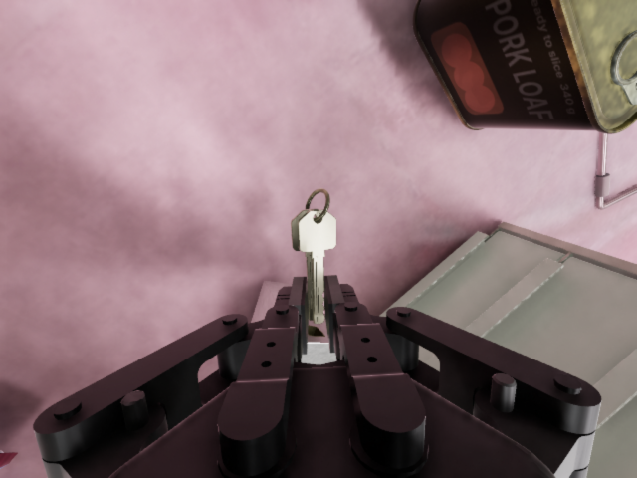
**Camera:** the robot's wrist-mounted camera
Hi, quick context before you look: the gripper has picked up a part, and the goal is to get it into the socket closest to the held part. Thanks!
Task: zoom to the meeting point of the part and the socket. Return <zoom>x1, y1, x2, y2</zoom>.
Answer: <zoom>290, 260, 390, 360</zoom>
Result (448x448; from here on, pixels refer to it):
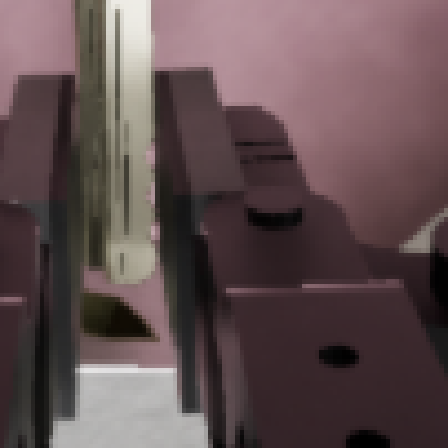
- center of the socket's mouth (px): x=100, y=313
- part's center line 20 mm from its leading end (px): x=114, y=119
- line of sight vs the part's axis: 62°
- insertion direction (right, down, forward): [-0.32, 0.92, 0.22]
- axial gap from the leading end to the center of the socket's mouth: 4.3 mm
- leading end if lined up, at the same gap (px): x=112, y=281
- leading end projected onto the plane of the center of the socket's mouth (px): x=107, y=307

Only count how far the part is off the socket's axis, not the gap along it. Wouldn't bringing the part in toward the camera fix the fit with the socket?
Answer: Yes

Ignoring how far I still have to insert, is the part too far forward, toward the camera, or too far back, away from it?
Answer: It's too far back.

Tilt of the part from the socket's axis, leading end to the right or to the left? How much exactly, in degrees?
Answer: right, 20°

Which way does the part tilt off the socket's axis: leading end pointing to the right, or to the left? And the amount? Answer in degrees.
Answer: right, 20°
